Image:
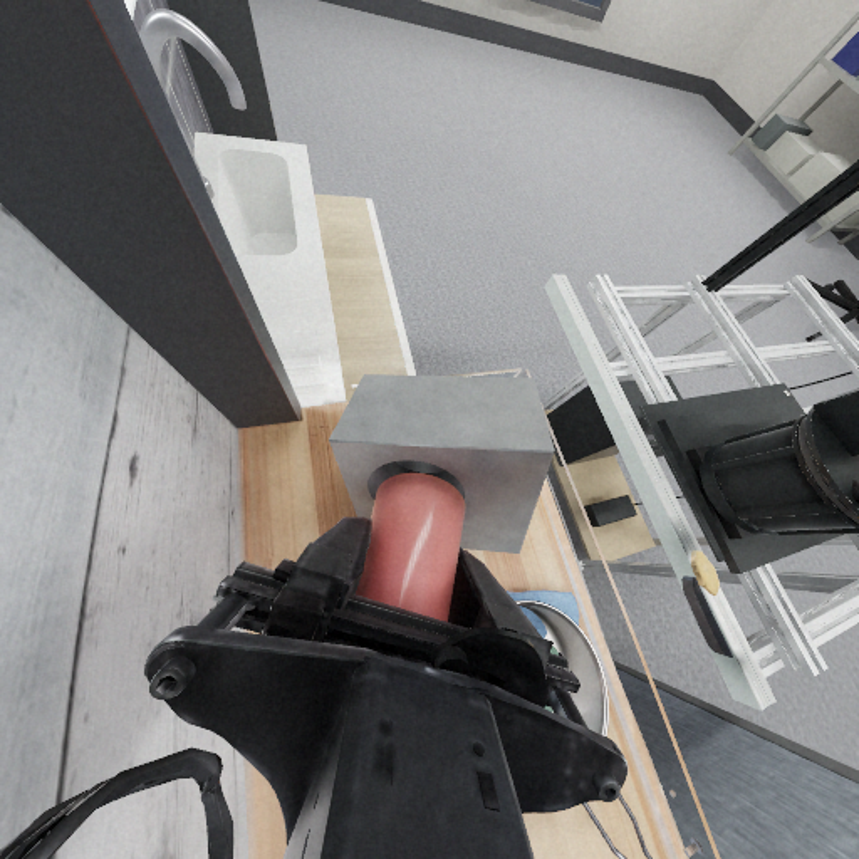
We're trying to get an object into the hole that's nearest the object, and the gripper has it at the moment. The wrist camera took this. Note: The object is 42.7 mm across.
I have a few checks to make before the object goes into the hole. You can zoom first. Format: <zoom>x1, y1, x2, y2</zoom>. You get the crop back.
<zoom>260, 430, 540, 710</zoom>
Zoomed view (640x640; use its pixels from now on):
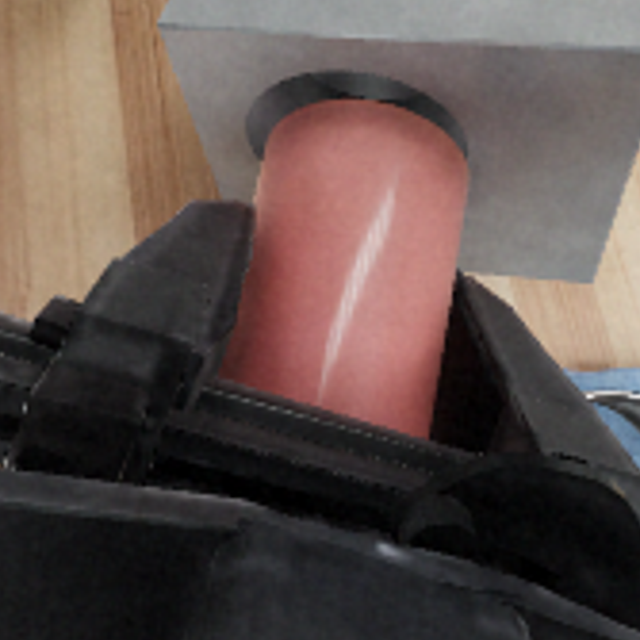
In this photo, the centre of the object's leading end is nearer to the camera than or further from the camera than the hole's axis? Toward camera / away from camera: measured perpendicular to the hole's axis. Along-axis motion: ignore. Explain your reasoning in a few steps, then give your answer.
Leading end at (366, 170), hole at (355, 146)
Gap along the axis ≈ 2.1 mm
Pushed straight in, it lands at (367, 161)
Its miss has a component of 13.0 px further from the camera
Scale that way ≈ 2.81 px/mm
Offset = 13.0 / 2.81 = 4.6 mm
So: Further
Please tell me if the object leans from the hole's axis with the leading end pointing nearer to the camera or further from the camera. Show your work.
Leading end at (366, 170)
30 mm back along its center line: (339, 310)
If it were straight, that would be at (342, 316)
The difference has a component of 4.6 px nearer to the camera
At about 2.44 px/mm, that's 4.6 / 2.44 = 1.9 mm
Its back end leans asin(1.9 / 30) = 4° that way, so its leading end points further from the camera
So: Further
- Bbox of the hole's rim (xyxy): [246, 71, 467, 207]
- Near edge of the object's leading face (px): (378, 100)
